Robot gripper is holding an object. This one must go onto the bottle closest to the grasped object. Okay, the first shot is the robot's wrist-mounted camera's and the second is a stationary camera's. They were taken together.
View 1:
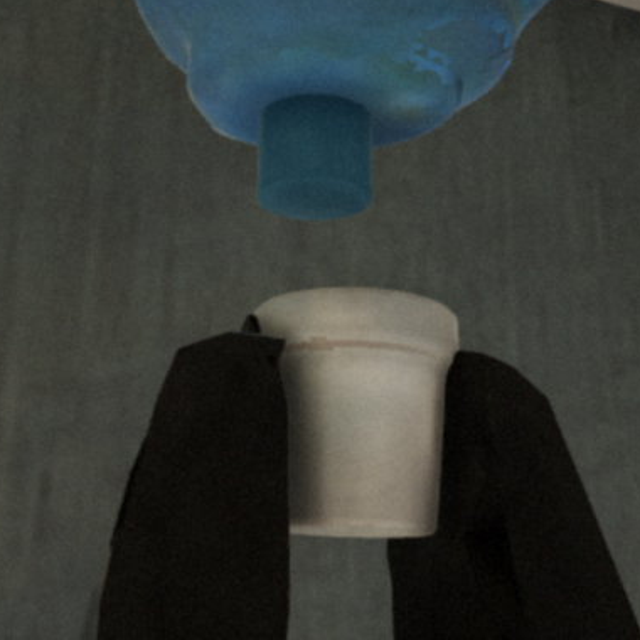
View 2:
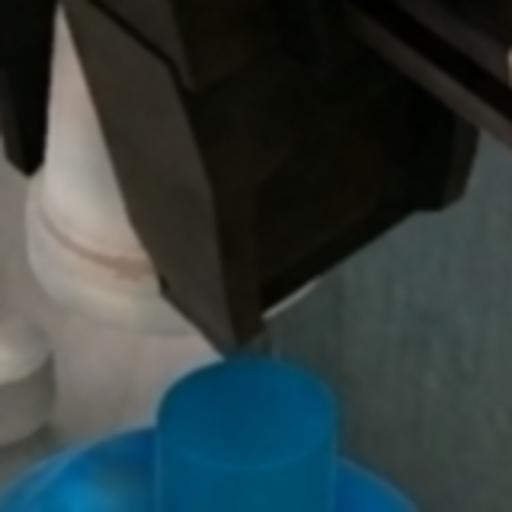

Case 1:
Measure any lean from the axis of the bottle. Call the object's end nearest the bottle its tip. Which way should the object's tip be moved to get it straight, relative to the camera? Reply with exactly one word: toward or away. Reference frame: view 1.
toward
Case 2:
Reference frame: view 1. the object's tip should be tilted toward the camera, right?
yes
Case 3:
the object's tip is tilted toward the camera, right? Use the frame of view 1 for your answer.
no
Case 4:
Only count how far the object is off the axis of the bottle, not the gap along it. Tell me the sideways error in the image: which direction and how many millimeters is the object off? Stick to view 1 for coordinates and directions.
Right, 5.3 mm
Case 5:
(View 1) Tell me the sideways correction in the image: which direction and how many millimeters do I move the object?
Left, 5.3 mm
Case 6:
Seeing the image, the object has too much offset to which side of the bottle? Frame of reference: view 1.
The right
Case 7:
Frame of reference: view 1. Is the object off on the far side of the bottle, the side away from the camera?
No
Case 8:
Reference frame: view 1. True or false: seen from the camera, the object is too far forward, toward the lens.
True
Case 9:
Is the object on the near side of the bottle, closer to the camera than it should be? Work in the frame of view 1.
Yes
